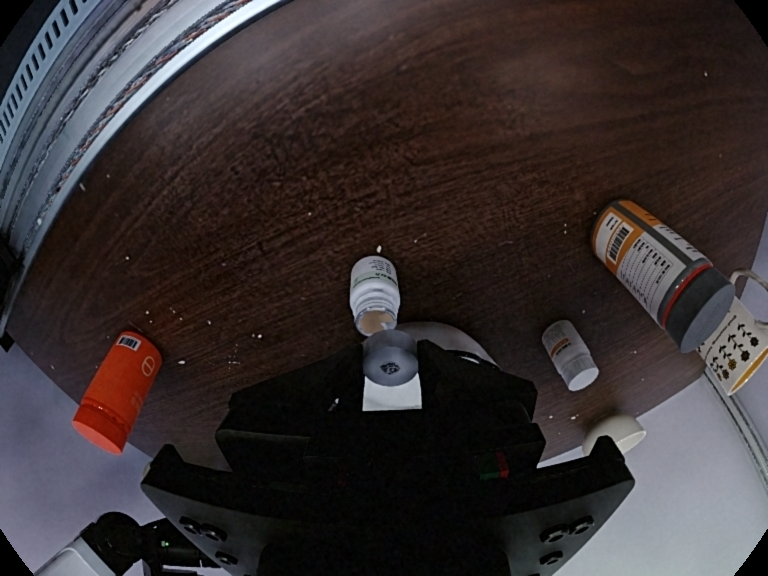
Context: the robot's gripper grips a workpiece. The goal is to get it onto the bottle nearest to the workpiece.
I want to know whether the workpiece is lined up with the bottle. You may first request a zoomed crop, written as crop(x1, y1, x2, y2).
crop(310, 240, 460, 390)
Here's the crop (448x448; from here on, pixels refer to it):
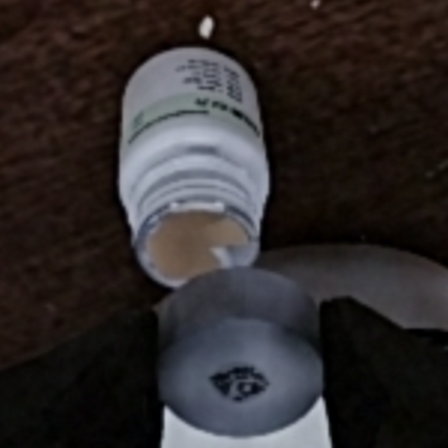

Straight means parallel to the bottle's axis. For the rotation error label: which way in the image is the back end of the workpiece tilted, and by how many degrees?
Left, 4°

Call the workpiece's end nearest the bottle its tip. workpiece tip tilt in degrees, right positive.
4

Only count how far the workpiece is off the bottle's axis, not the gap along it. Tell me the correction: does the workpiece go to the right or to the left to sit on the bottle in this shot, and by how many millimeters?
To the left, 6.2 millimeters

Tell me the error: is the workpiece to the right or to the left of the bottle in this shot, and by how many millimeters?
To the right, 6.2 millimeters

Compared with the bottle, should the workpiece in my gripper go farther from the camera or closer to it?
It should go farther from the camera.

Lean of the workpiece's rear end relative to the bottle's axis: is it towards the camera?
Yes

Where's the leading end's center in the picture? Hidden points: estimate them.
(240, 330)

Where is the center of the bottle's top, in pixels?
(197, 248)

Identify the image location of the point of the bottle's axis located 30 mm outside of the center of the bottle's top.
(204, 378)

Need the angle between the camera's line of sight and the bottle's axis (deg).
43°

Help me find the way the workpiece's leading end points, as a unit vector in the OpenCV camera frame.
[0.02, -0.50, 0.87]

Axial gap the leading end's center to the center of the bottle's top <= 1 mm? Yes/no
No

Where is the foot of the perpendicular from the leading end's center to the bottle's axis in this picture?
(203, 355)

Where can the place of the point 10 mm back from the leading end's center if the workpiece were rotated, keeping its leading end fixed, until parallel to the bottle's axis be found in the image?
(245, 379)

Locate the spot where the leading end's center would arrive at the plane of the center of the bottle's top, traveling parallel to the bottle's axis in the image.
(230, 224)

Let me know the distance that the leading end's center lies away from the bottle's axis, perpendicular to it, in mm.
8.2 mm

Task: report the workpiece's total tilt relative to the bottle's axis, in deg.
8°
